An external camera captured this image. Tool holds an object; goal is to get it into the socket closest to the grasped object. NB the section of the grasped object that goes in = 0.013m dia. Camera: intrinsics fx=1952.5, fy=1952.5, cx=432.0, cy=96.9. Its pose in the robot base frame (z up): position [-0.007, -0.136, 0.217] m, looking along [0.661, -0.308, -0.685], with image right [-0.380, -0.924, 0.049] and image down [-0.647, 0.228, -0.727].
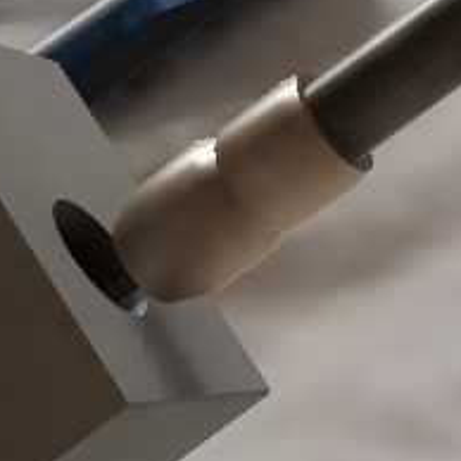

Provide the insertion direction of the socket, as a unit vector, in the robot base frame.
[0.00, 0.83, -0.56]

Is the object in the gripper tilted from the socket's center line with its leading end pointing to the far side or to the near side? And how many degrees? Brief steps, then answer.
If it were straight, the object would be seen about 73° from end-on
It's seen about 65° from end-on
Its rear end leans 73 - 65 = 8° to the near side, so its leading end points to the far side
Answer: 8 degrees to the far side

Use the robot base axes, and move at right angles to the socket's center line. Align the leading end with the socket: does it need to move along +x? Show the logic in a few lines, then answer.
Move toward the bottom of the picture ≈ -3.1 mm, along [-0.73, -0.39, -0.57]
Move to the far side ≈ -4.5 mm, along [0.69, -0.41, -0.60]
x: -3.1 × -0.73 + -4.5 × 0.69 = -0.8 mm
Answer: No

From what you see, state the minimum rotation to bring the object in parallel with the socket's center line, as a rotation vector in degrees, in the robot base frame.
[6, 3, 5]

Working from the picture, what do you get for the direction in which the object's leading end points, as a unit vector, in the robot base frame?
[0.11, 0.76, -0.64]

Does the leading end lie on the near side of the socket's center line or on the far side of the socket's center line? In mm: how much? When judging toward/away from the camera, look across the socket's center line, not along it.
4.5 mm to the far side

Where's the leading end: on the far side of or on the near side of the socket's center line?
Far side

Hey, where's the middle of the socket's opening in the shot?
(100, 256)

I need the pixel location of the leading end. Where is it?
(138, 267)

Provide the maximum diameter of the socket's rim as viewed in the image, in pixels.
143

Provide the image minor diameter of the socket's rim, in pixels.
44

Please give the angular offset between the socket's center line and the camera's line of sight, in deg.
72

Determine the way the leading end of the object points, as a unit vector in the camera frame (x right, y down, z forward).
[-0.78, 0.57, 0.27]

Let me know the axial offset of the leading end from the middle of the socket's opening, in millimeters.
1.0

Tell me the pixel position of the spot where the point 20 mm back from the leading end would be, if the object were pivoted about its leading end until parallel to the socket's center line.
(295, 148)

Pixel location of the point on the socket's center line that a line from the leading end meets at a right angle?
(108, 250)

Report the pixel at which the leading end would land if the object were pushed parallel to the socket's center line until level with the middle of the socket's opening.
(130, 273)

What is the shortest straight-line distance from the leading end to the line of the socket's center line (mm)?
5.5
